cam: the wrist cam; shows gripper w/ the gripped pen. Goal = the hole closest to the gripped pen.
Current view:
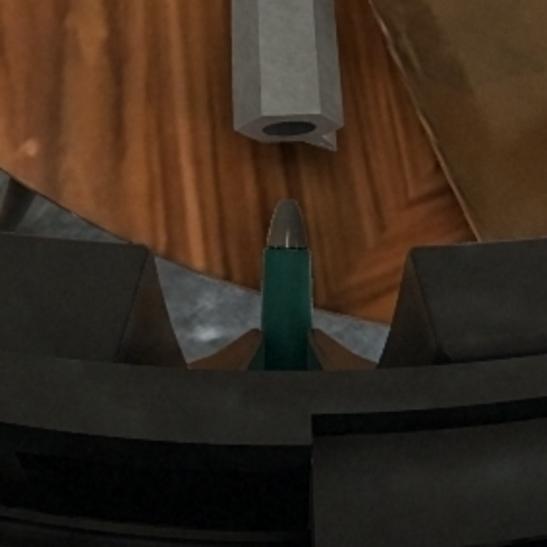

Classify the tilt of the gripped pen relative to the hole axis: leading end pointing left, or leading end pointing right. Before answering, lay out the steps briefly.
Leading end at (287, 199)
30 mm back along its center line: (286, 337)
If it were straight, that would be at (296, 339)
The difference has a component of 9.7 px left
At about 4.88 px/mm, that's 9.7 / 4.88 = 2.0 mm
Its rear end leans asin(2.0 / 30) = 4° that way, so its leading end points right
Answer: Right
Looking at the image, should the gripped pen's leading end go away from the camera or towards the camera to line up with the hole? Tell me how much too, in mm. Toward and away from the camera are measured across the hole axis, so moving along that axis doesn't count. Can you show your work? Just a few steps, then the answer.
Leading end at (287, 199), hole at (289, 128)
Gap along the axis ≈ 15.4 mm
Pushed straight in, it lands at (284, 131)
Its miss has a component of 2.5 px away from the camera
Scale that way ≈ 1.28 px/mm
Offset = 2.5 / 1.28 = 2.0 mm
Answer: Towards, 2.0 mm
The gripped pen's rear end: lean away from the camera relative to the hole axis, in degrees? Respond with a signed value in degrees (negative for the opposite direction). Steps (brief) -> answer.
If it were straight, the gripped pen would be seen about 79° from end-on
It's seen about 87° from end-on
Its rear end leans 87 - 79 = 8° away from the camera, so its leading end points towards the camera
Answer: 8
